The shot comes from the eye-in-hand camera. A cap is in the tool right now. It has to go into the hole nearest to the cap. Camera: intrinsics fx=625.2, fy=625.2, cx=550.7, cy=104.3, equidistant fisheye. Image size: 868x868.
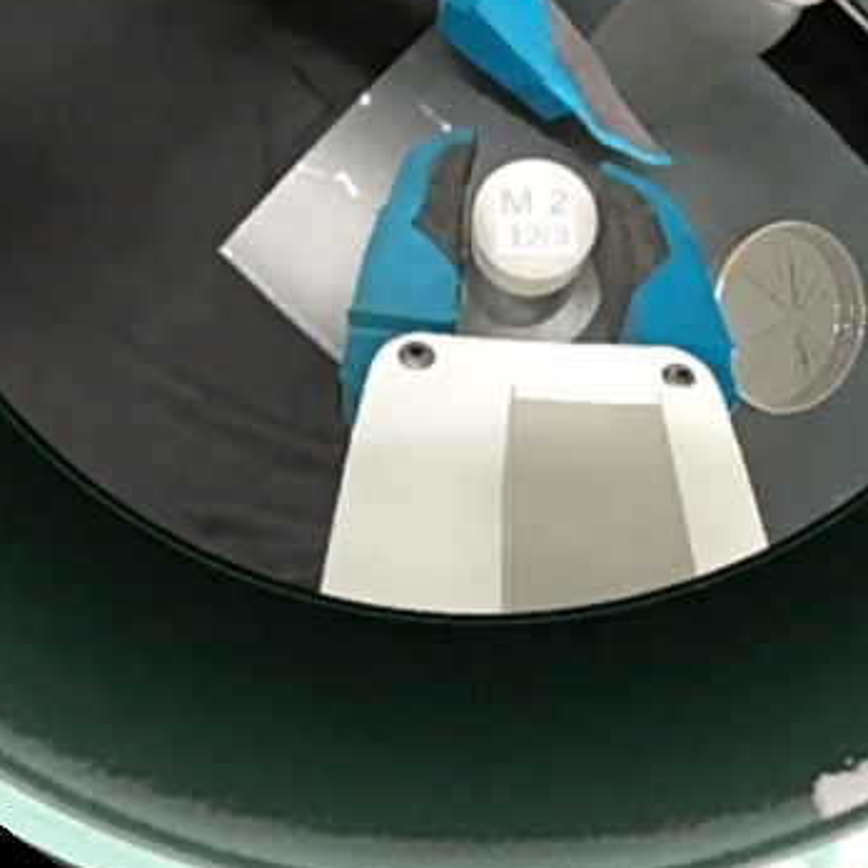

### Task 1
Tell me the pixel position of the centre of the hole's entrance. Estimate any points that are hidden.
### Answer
(520, 270)

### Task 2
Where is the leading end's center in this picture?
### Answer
(529, 238)

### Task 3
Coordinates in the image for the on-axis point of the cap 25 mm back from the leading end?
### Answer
(534, 218)

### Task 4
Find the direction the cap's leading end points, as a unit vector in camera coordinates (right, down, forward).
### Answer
[-0.09, 0.44, 0.89]

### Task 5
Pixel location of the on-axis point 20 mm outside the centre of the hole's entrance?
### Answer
(532, 269)

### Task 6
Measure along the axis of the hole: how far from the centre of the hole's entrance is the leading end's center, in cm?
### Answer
Can't tell exactly when looking along the axis: roughly 0.40 to 2.90 cm. A look from the side would settle it.

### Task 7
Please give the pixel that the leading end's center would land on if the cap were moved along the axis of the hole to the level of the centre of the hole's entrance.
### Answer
(518, 241)

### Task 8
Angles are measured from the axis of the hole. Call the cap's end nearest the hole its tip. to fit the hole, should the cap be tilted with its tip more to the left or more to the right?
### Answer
left

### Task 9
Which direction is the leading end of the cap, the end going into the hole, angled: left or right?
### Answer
right

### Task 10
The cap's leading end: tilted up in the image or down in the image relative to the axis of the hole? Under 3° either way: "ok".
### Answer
down

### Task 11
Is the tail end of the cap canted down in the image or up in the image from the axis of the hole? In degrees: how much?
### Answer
up, 10°

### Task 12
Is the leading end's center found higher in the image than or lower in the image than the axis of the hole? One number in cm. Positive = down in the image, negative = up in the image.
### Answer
-1.12

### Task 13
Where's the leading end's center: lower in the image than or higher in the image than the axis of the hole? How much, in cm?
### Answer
higher, 1.12 cm
